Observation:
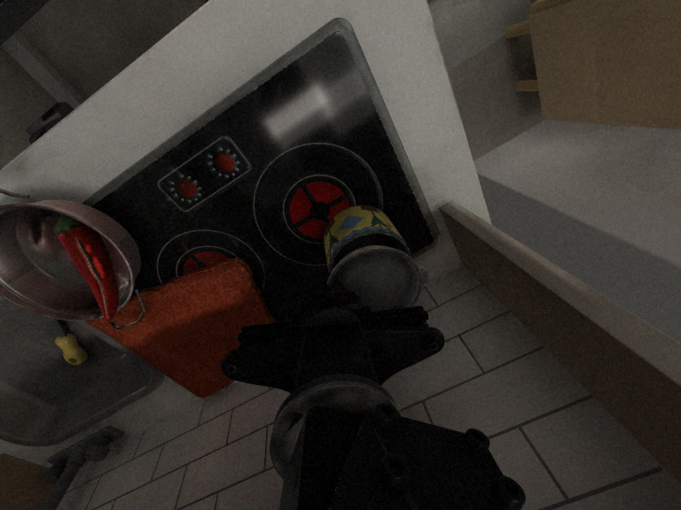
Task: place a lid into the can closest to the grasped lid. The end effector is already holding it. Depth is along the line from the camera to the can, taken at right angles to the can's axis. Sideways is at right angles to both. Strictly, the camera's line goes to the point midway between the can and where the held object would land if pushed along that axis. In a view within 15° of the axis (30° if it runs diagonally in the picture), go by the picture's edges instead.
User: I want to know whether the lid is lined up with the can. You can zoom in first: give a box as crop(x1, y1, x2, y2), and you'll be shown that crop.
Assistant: crop(330, 190, 500, 360)
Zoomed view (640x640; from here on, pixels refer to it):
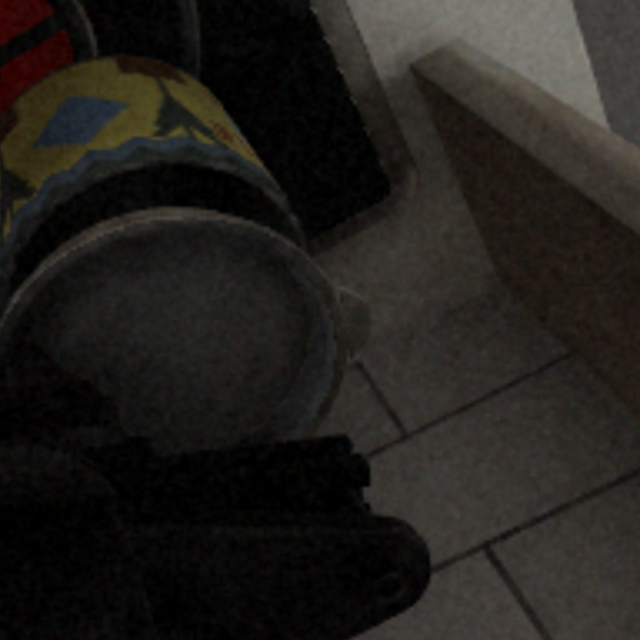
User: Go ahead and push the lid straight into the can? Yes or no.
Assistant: No. Swing the lid's rear end 3° to the right, pivoting on its leading end. Move the lid 2.6 mm to the right. Then push it straight in.
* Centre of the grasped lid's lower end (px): [159, 344]
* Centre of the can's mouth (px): [157, 300]
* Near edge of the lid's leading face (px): [109, 217]
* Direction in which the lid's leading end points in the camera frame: [-0.07, -0.50, 0.86]
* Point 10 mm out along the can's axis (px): [169, 329]
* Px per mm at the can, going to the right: 5.1
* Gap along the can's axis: 12.7 mm
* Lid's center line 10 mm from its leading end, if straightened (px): [172, 377]
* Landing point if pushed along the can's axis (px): [145, 306]
